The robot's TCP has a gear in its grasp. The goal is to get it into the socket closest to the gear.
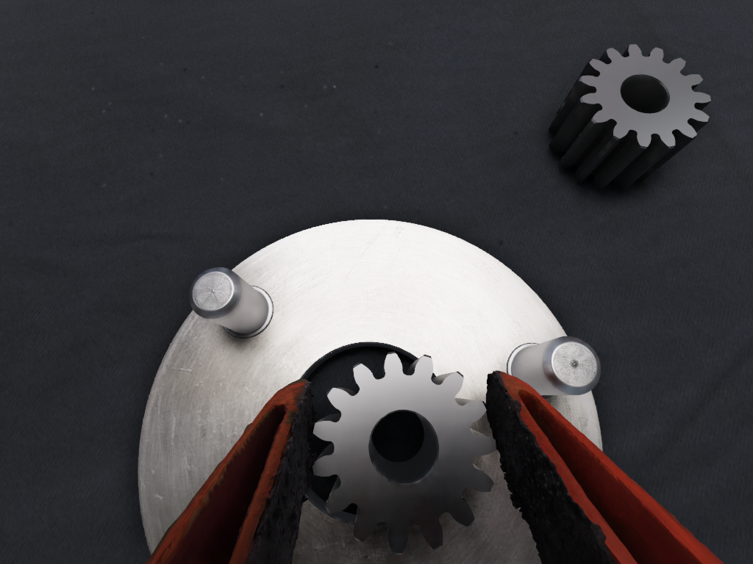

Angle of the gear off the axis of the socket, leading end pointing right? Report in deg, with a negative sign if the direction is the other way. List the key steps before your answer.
Leading end at (397, 433)
20 mm back along its center line: (402, 443)
If it were straight, that would be at (400, 441)
The difference has a component of 1.6 px right
At about 4.18 px/mm, that's 1.6 / 4.18 = 0.4 mm
Its rear end leans asin(0.4 / 20) = 1° that way, so its leading end points left
Answer: -1
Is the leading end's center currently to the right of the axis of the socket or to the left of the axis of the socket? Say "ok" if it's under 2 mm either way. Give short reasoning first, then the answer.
Leading end at (397, 433), socket at (368, 427)
Gap along the axis ≈ 2.8 mm
Pushed straight in, it lands at (397, 432)
Its miss has a component of 28.9 px right
Scale that way ≈ 3.36 px/mm
Offset = 28.9 / 3.36 = 8.6 mm
Answer: right
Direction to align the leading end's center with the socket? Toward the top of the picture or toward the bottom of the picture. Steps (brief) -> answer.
Leading end at (397, 433), socket at (368, 427)
Gap along the axis ≈ 2.8 mm
Pushed straight in, it lands at (397, 432)
Its miss has a component of 4.6 px toward the bottom of the picture
Scale that way ≈ 3.59 px/mm
Offset = 4.6 / 3.59 = 1.3 mm
Answer: up
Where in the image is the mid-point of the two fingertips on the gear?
(400, 408)
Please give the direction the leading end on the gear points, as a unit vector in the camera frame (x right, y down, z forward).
[0.00, 0.27, 0.96]
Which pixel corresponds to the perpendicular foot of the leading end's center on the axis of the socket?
(368, 428)
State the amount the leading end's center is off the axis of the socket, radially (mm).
8.7
